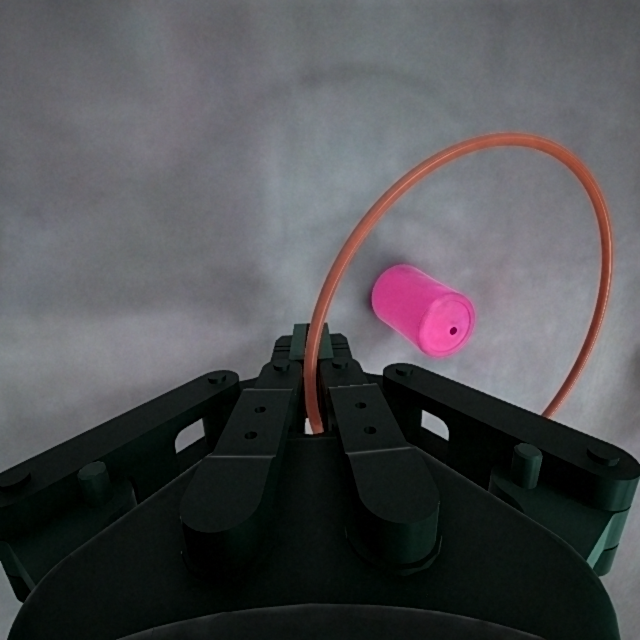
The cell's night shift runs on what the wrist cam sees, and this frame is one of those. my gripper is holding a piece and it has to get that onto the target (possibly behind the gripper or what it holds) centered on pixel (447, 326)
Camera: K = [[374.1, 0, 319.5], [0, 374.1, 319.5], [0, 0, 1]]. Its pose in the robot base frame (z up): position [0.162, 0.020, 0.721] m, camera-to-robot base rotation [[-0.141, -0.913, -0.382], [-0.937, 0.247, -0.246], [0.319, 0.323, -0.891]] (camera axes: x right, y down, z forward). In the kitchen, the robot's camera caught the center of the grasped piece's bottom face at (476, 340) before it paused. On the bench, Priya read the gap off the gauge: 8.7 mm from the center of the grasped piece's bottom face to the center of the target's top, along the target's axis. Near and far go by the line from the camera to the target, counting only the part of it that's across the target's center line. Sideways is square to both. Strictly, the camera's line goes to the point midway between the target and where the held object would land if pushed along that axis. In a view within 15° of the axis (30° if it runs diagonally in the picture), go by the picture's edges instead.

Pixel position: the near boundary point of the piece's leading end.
(331, 260)
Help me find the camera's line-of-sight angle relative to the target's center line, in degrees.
43 degrees
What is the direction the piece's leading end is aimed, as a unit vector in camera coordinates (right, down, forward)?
[-0.40, -0.33, 0.86]
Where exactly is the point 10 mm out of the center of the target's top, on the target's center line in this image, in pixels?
(464, 335)
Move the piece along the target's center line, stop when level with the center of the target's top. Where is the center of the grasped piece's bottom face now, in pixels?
(461, 332)
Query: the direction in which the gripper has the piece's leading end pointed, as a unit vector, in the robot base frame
[0.03, 0.08, -1.00]
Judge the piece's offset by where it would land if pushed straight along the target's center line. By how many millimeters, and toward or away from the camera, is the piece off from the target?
8 mm away from the camera.
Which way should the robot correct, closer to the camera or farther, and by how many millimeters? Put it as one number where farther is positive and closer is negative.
-8 mm
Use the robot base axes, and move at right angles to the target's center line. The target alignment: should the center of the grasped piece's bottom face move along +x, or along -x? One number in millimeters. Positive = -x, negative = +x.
-5
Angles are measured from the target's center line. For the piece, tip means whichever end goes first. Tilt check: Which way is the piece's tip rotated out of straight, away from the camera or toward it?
The tip is rotated 5° toward the camera.
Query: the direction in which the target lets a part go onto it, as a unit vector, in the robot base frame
[0.00, 0.00, -1.00]
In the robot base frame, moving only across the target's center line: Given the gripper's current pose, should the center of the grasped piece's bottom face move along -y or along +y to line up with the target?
+y
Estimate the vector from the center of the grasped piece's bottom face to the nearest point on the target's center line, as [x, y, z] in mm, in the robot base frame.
[4.5, 6.8, 0.0]
